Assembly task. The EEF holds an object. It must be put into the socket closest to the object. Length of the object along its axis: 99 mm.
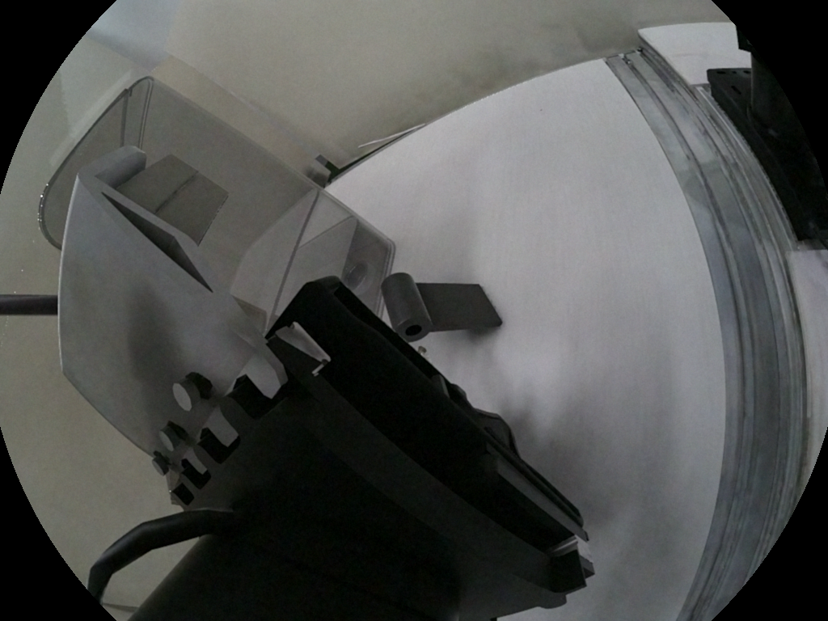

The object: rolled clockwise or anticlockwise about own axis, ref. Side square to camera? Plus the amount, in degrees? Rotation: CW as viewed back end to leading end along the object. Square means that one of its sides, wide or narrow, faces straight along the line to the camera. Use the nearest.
Unclear from this view: somewhere between 43° clockwise and 3° clockwise. I'd look again from closer, or from another side.

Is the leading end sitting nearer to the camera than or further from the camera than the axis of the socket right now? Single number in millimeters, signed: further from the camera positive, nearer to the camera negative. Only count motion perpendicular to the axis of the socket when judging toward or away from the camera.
7.7

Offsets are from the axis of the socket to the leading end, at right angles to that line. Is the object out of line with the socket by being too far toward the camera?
No

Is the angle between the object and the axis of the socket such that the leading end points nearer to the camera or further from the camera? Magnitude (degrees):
Can't tell exactly from this view: somewhere between 1° nearer and 29° further. A closer look or another angle would help.
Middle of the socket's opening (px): (413, 330)
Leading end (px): (420, 346)
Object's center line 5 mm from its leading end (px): (422, 352)
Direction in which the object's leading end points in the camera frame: [-0.26, -0.62, 0.74]
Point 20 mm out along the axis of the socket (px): (422, 356)
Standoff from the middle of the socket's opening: 8.1 mm
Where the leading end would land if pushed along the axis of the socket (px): (416, 336)
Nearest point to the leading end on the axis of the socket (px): (417, 340)
